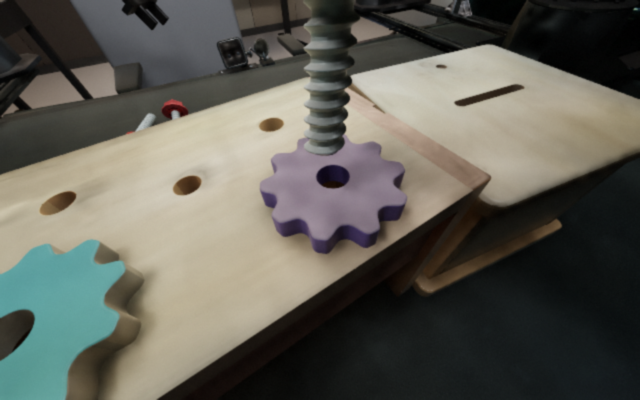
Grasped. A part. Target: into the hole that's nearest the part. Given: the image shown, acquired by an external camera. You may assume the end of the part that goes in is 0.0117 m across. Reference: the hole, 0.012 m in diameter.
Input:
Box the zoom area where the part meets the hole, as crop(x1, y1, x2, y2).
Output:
crop(180, 0, 550, 370)
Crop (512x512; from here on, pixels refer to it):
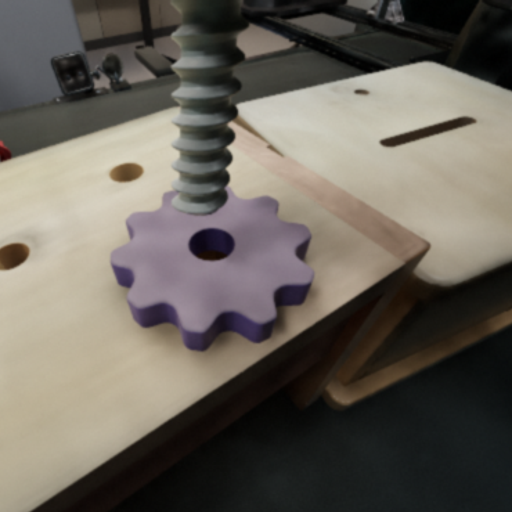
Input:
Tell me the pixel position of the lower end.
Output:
(196, 207)
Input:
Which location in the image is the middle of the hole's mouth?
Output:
(211, 243)
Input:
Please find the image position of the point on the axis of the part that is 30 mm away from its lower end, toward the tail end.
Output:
(206, 28)
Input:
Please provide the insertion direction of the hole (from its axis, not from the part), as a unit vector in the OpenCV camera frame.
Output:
[0.05, 0.64, 0.77]
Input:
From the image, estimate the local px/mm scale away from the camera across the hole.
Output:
2.7
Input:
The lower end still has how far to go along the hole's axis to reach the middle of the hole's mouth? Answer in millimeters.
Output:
17 mm
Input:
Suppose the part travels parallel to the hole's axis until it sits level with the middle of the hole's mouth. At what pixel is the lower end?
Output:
(199, 260)
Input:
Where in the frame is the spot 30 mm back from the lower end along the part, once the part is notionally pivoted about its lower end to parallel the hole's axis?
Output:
(187, 34)
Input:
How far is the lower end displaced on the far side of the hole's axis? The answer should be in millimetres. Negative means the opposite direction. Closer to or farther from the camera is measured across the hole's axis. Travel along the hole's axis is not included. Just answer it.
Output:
-6
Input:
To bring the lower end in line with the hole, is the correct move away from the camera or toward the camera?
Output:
away
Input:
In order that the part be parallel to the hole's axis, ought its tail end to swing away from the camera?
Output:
no
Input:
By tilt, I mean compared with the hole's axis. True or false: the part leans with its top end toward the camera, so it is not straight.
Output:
False
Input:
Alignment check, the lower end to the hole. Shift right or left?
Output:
right
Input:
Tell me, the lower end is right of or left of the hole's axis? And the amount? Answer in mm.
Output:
left, 3 mm
